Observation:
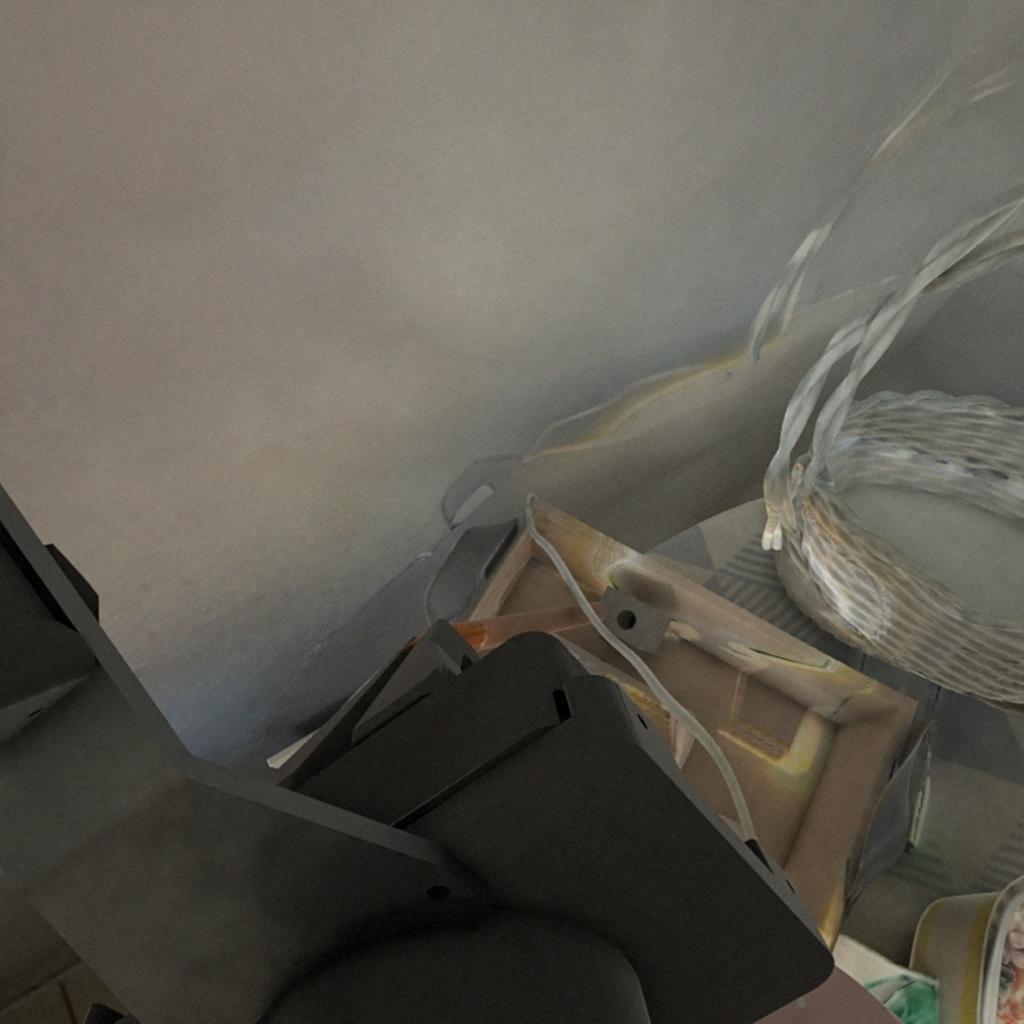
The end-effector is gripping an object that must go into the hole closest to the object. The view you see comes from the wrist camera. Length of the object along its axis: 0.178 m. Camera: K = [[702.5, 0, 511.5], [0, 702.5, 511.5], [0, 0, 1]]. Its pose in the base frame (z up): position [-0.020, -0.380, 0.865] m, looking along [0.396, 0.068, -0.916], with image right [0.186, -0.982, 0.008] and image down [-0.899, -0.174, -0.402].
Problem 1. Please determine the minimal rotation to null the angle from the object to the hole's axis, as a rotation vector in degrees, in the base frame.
[-7, 9, -6]
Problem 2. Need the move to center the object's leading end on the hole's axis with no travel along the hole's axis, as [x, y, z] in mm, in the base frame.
[-0.2, -3.1, 1.6]
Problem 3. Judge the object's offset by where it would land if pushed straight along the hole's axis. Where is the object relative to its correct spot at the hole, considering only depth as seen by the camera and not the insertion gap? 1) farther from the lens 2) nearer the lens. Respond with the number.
1
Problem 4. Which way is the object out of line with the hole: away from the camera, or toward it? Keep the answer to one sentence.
It is out of line away from the camera.
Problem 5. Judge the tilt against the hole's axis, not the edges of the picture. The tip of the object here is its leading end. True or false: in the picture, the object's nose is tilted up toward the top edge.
True
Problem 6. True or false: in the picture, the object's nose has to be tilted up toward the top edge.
False
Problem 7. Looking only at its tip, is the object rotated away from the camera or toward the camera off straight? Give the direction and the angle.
Away from the camera, 10°
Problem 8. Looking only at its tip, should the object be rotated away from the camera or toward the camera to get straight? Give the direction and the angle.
Toward the camera, 10°
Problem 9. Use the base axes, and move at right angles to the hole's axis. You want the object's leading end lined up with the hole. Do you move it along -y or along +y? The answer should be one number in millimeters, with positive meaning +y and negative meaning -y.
-3
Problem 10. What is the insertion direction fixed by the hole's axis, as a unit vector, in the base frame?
[0.19, -0.47, -0.86]
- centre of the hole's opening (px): [626, 619]
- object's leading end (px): [597, 611]
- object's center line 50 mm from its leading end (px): [564, 618]
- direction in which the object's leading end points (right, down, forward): [0.39, 0.07, 0.92]
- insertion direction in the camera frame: [0.49, 0.25, 0.83]
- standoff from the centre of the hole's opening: 30 mm
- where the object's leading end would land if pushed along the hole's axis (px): [620, 619]
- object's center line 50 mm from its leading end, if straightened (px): [551, 595]
